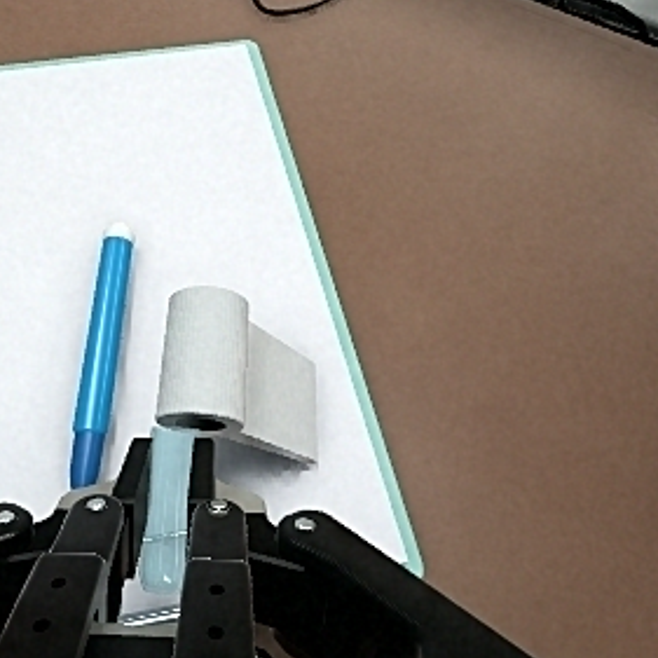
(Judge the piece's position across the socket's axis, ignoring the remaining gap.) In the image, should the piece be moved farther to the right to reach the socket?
Yes

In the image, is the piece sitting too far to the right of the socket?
No

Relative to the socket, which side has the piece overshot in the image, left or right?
Left

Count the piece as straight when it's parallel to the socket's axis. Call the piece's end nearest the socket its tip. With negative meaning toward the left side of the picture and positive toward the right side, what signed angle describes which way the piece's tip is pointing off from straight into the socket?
-2°

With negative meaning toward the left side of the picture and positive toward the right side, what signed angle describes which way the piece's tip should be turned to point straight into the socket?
+2°

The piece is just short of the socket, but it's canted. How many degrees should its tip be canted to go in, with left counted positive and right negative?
-2°

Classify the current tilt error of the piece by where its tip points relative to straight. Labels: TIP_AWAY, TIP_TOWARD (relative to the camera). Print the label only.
TIP_TOWARD

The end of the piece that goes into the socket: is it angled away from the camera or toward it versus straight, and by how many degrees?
Toward the camera, 8°

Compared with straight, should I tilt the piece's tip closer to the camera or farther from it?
Farther from the camera.
